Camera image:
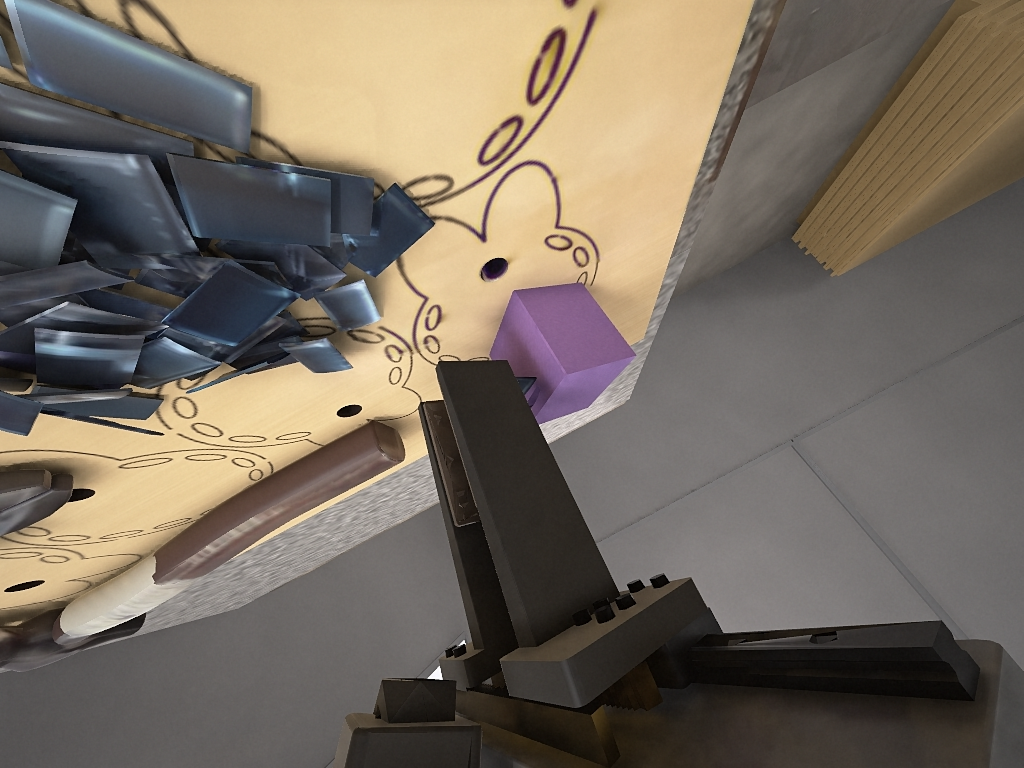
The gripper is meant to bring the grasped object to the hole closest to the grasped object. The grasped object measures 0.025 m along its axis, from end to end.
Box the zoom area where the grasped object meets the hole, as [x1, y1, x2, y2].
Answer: [460, 340, 560, 440]
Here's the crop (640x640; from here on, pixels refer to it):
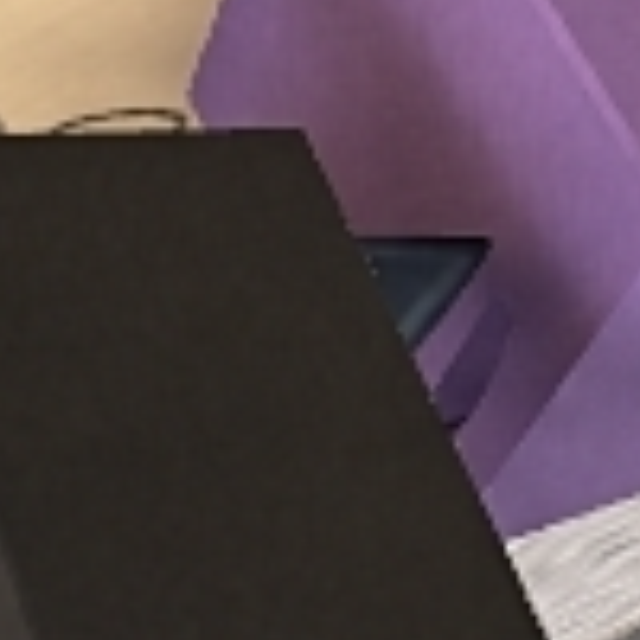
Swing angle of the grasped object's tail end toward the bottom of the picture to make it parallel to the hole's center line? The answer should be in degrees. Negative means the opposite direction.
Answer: 12.6
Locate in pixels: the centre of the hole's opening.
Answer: (461, 388)
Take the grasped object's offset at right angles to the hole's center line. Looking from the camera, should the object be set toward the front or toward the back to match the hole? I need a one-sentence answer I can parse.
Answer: It should be set toward the back.
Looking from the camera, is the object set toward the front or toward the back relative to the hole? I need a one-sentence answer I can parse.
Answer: It is set toward the front.
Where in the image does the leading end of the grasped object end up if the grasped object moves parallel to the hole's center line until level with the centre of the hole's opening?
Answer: (452, 310)
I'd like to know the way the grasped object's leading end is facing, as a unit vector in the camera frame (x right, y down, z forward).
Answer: [0.87, 0.00, 0.49]
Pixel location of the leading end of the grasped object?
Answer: (436, 315)
